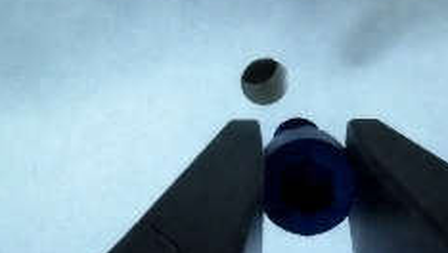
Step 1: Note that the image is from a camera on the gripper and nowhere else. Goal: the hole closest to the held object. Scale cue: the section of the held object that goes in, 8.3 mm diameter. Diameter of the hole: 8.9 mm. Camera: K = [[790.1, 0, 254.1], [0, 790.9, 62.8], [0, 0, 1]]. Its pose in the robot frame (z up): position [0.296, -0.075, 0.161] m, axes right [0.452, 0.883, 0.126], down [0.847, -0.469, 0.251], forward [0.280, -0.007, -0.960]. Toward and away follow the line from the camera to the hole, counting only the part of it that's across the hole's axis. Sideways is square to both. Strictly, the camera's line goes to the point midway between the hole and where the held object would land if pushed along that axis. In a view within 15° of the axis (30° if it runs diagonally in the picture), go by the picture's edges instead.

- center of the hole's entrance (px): (265, 81)
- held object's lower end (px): (297, 141)
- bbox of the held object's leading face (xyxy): [271, 116, 323, 167]
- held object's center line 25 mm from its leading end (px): (306, 181)
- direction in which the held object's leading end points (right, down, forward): [0.01, -0.11, 0.99]
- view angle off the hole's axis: 18°
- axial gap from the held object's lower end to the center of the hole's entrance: 20.7 mm
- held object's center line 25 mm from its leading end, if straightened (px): (330, 207)
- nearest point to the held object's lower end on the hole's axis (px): (283, 116)
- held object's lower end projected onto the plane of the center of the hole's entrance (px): (277, 103)

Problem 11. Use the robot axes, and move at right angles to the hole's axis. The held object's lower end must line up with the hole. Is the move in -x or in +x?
-x

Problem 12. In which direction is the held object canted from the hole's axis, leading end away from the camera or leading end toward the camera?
away

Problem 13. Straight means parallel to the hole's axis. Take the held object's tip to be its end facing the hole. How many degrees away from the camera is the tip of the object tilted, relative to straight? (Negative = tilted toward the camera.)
11°

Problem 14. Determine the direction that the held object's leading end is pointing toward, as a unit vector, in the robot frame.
[0.19, 0.05, -0.98]

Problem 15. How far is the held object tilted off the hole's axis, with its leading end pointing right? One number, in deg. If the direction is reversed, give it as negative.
3

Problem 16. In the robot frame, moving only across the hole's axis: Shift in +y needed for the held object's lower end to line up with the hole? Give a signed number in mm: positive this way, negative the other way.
-0.1

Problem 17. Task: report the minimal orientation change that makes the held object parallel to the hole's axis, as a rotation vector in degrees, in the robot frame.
[-3, 11, 0]

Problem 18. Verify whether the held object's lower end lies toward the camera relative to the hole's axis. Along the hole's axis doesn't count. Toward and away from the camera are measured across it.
no

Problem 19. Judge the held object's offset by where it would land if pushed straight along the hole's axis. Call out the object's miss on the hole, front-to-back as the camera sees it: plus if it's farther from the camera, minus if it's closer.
+5.0 mm
